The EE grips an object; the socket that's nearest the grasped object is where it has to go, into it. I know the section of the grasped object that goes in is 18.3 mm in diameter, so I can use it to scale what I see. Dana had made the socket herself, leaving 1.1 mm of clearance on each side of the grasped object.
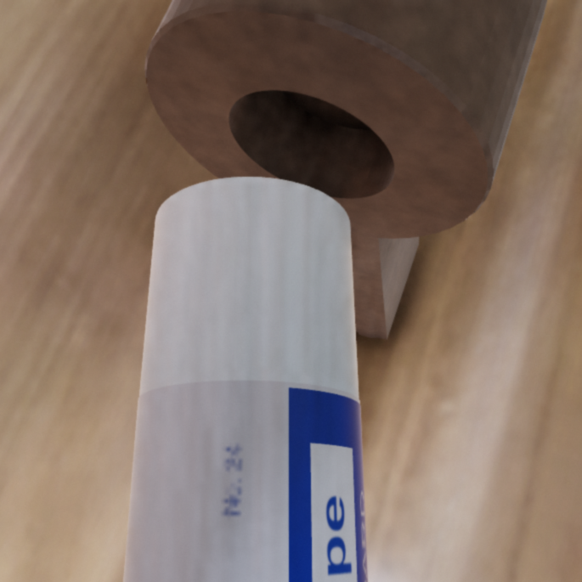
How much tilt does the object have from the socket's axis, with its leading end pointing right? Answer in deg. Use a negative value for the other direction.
-19
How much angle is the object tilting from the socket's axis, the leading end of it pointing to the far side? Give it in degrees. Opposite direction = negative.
+7
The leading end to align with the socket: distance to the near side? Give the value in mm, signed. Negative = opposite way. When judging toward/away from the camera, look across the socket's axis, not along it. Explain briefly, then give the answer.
Leading end at [253, 226], socket at [310, 150]
Gap along the axis ≈ 15.6 mm
Pushed straight in, it lands at [309, 92]
Its miss has a component of 52.4 px to the near side
Scale that way ≈ 4.99 px/mm
Offset = 52.4 / 4.99 = 10.5 mm
So: -10.5
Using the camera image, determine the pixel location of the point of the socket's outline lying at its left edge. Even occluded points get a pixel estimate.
[229, 115]
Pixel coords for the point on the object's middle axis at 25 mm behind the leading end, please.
[248, 505]
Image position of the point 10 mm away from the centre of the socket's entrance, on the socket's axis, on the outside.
[280, 223]
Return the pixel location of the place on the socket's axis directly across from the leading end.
[262, 267]
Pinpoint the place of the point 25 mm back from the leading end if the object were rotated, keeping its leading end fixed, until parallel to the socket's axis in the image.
[144, 486]
